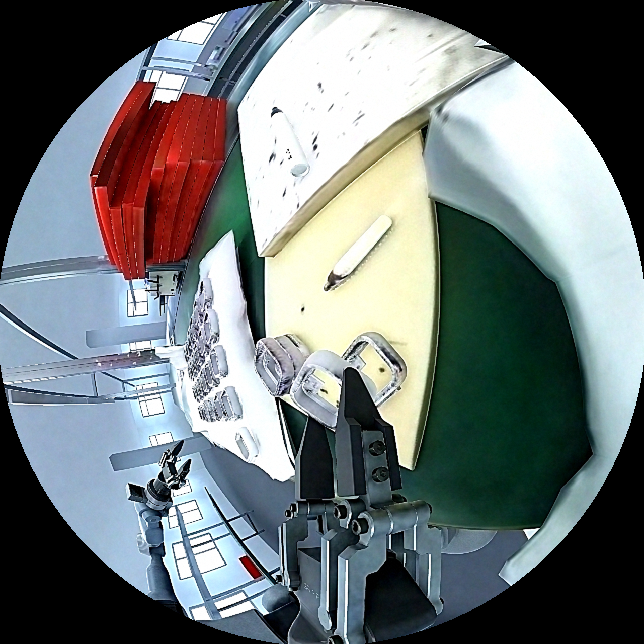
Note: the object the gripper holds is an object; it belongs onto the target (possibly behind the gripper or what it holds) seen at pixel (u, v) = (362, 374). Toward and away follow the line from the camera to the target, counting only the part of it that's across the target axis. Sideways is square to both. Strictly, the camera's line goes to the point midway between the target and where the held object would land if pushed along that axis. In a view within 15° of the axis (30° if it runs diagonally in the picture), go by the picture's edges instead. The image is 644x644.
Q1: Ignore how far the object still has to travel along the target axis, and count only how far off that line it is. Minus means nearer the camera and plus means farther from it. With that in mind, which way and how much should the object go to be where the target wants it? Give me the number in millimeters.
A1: -2.1 mm
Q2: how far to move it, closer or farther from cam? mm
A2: closer, 2.1 mm
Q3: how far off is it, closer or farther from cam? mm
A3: farther, 2.1 mm
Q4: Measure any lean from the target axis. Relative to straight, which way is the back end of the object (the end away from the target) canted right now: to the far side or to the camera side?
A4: Camera side
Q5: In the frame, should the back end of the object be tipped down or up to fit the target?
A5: up
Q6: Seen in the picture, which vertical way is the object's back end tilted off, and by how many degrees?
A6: Down, 26°
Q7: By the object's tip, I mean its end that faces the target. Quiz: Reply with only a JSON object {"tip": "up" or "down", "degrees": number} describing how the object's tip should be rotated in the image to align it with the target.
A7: {"tip": "down", "degrees": 26}
